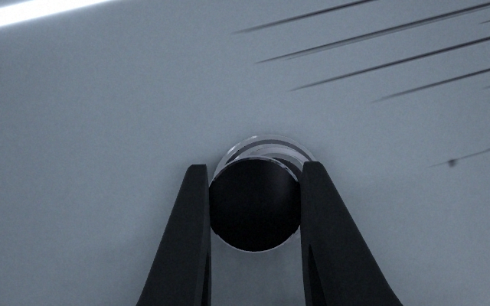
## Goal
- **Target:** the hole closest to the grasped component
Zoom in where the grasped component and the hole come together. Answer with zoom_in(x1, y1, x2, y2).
zoom_in(70, 0, 370, 300)
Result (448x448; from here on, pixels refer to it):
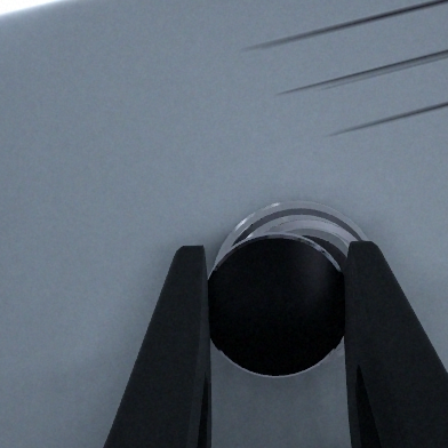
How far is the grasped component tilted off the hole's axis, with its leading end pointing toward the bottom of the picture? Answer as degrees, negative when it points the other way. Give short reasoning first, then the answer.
Leading end at (276, 301)
10 mm back along its center line: (279, 322)
If it were straight, that would be at (288, 321)
The difference has a component of 0.6 px toward the bottom of the picture
At about 7.65 px/mm, that's 0.6 / 7.65 = 0.1 mm
Its tail end leans asin(0.1 / 10) = 1° that way, so its leading end points toward the top of the picture
Answer: -1
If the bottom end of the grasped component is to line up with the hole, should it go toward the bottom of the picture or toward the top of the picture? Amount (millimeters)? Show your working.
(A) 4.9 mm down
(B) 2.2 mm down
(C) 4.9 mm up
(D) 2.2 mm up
Leading end at (276, 301), hole at (304, 294)
Gap along the axis ≈ 22.1 mm
Pushed straight in, it lands at (255, 267)
Its miss has a component of 28.7 px toward the top of the picture
Scale that way ≈ 5.89 px/mm
Offset = 28.7 / 5.89 = 4.9 mm
Answer: A
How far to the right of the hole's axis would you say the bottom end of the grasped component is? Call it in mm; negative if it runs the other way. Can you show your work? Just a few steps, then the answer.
Leading end at (276, 301), hole at (304, 294)
Gap along the axis ≈ 22.1 mm
Pushed straight in, it lands at (255, 267)
Its miss has a component of 48.6 px to the left
Scale that way ≈ 5.97 px/mm
Offset = 48.6 / 5.97 = 8.1 mm
Answer: -8.1
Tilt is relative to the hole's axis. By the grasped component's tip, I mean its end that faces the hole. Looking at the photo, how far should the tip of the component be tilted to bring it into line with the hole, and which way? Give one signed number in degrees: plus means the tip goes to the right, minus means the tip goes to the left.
-6°
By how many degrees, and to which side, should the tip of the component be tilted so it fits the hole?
6° to the left
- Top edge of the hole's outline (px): (304, 228)
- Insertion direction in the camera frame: [-0.13, -0.17, 0.98]
